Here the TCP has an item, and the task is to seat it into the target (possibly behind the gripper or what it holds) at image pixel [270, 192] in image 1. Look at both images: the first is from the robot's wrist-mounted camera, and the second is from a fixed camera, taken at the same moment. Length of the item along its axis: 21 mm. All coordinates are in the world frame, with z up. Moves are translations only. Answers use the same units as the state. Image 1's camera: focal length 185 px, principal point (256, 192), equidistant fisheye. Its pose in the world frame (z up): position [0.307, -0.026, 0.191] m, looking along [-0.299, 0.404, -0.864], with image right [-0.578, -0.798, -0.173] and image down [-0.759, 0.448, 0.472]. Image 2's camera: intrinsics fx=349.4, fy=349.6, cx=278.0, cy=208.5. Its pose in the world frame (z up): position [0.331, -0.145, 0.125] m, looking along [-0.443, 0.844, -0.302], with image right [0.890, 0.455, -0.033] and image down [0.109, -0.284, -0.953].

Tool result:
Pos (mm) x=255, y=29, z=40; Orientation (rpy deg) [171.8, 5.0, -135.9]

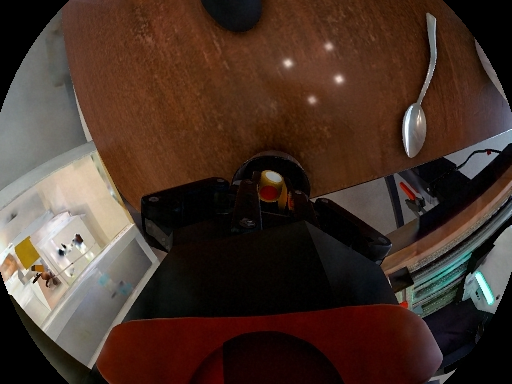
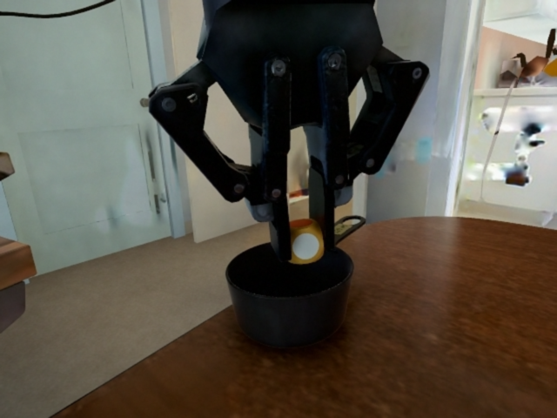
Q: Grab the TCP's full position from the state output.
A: x=255, y=29, z=40
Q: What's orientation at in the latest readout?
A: [171.8, 5.0, -135.9]
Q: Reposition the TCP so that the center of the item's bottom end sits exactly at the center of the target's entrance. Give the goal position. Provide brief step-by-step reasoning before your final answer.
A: Now at x=255, y=29, z=40
Move by x=-16, y=13, z=-14
x: 255 - 16 = 239
y: 29 + 13 = 42
z: 40 - 14 = 26
Final answer: x=239, y=42, z=26
